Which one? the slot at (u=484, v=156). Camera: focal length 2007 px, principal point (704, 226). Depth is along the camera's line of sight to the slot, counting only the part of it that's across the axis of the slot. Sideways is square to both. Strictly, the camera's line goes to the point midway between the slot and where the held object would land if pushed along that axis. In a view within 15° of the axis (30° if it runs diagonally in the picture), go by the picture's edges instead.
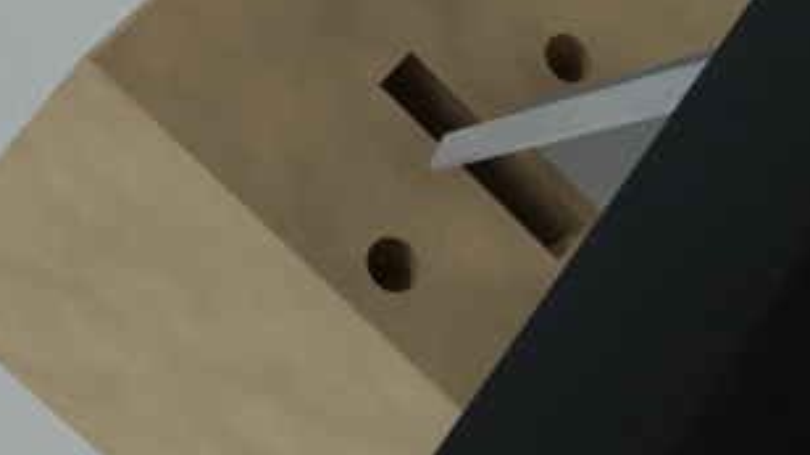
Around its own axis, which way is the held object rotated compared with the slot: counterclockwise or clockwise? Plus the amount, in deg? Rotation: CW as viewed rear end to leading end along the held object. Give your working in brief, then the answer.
Across its leading end, its midline runs from (530, 228) to (548, 188)
Matched to the slot, that would run from (525, 224) to (553, 192)
So it's rolled about 17° counterclockwise
So: 17° counterclockwise
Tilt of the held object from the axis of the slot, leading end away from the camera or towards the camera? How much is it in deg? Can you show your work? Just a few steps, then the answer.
Leading end at (539, 208)
10 mm back along its center line: (602, 196)
If it were straight, that would be at (605, 165)
The difference has a component of 17.5 px towards the camera
At about 10.62 px/mm, that's 17.5 / 10.62 = 1.6 mm
Its rear end leans asin(1.6 / 10) = 9° that way, so its leading end points away from the camera
So: 9° away
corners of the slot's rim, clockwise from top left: (410, 51), (586, 224), (558, 260), (379, 85)
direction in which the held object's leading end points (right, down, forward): [-0.54, 0.08, 0.84]
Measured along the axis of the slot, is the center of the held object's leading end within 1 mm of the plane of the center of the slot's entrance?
no
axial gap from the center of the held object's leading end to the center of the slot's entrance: 5.3 mm
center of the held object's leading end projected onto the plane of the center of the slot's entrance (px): (507, 229)
